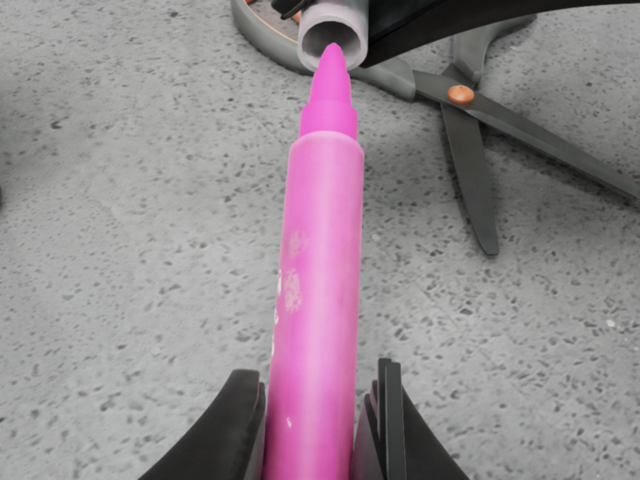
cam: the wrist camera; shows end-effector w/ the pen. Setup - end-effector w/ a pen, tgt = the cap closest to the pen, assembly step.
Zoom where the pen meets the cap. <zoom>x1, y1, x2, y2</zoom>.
<zoom>280, 0, 450, 170</zoom>
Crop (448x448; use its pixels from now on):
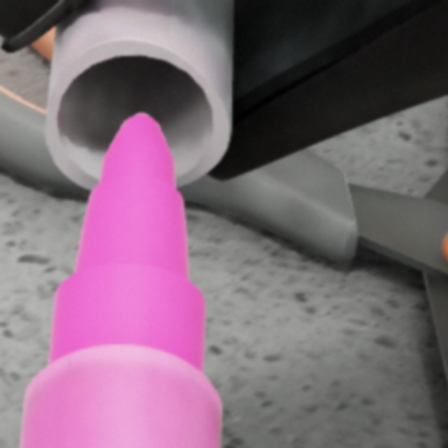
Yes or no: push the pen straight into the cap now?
No. Swing the pen's back end 19° toward the camera, pivoting on its leading end. Then slide it straight in.
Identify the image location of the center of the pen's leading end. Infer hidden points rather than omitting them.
(141, 117)
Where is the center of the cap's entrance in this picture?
(135, 123)
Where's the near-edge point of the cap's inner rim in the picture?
(139, 54)
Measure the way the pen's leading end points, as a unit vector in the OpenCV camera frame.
[0.06, -0.93, 0.37]
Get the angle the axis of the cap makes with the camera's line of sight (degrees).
35°
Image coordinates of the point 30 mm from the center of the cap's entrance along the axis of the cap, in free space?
(119, 375)
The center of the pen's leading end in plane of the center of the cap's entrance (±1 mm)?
yes
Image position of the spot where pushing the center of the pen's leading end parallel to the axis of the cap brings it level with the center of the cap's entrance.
(141, 114)
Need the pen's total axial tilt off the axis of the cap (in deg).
19°
